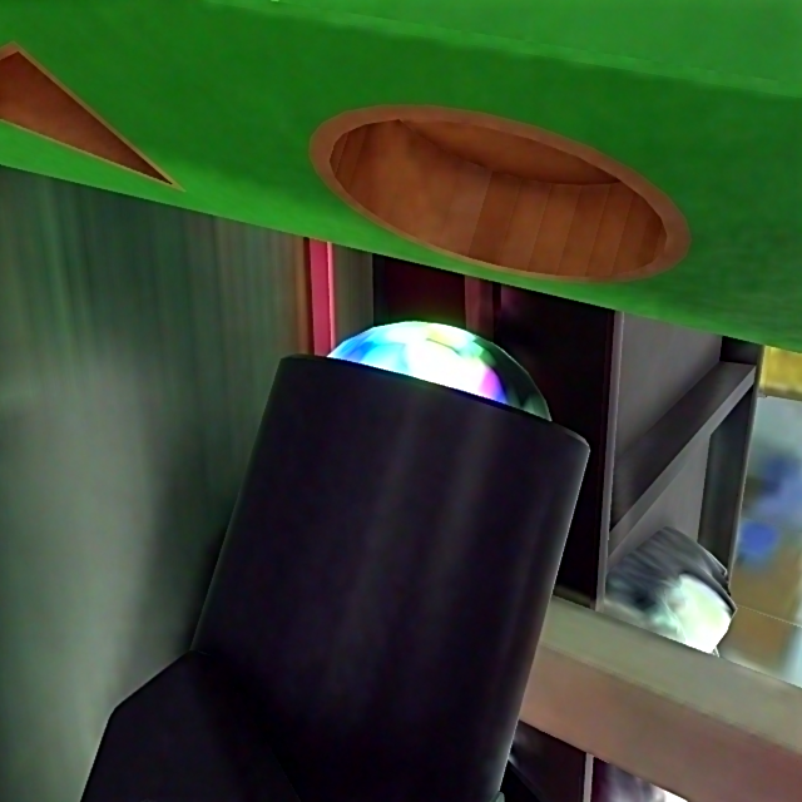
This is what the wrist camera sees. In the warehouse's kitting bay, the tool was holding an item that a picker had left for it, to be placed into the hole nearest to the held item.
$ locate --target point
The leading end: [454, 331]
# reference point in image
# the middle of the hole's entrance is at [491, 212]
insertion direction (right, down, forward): [0.29, -0.95, 0.08]
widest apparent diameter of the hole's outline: 347 px
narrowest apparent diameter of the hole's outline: 130 px
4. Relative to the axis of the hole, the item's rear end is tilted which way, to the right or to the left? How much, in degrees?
0°
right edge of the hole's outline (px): [656, 258]
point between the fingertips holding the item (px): [322, 717]
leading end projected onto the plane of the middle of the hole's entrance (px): [486, 225]
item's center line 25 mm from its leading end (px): [405, 503]
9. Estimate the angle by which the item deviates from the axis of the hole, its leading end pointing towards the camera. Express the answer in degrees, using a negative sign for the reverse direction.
-1
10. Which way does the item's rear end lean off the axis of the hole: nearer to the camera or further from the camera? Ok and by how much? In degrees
nearer, 1°
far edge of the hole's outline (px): [477, 260]
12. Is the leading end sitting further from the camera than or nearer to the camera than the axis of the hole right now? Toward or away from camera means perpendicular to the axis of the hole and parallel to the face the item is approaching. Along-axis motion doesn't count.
further
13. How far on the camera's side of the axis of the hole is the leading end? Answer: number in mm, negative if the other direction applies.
-6
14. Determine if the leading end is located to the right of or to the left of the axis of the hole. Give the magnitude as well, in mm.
0 mm
